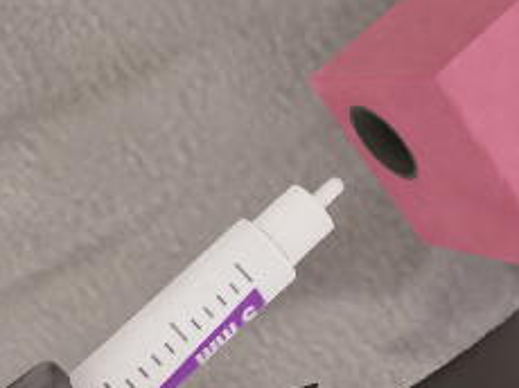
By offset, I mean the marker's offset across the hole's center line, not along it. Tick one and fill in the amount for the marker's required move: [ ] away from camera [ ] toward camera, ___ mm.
Toward camera, 10 mm
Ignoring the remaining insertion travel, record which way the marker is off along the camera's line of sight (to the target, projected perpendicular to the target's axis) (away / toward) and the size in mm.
Away, 10 mm
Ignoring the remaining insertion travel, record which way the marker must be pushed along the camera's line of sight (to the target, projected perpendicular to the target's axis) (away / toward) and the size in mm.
Toward, 10 mm
